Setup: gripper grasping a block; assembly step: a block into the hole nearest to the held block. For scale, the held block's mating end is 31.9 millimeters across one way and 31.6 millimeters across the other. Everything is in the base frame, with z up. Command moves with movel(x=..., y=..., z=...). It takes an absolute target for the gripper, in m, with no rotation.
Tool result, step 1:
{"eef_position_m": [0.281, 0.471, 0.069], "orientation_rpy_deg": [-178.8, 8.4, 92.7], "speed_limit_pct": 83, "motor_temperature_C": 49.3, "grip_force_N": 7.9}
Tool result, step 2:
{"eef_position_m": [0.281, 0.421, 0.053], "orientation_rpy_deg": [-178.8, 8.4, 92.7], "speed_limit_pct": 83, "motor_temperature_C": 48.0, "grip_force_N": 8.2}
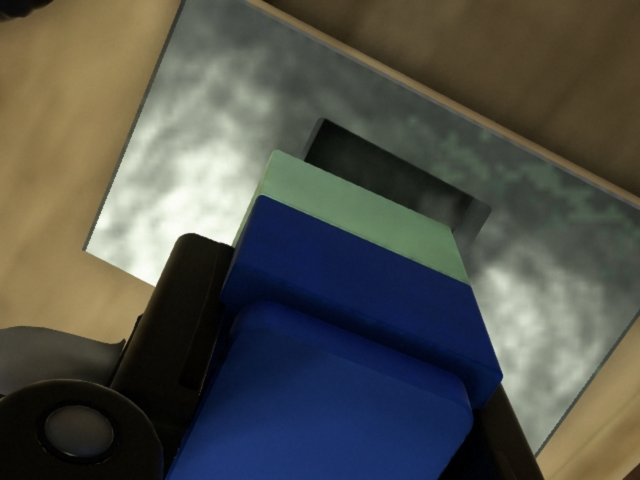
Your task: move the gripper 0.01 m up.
movel(x=0.281, y=0.421, z=0.063)
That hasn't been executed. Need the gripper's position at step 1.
[0.281, 0.471, 0.069]
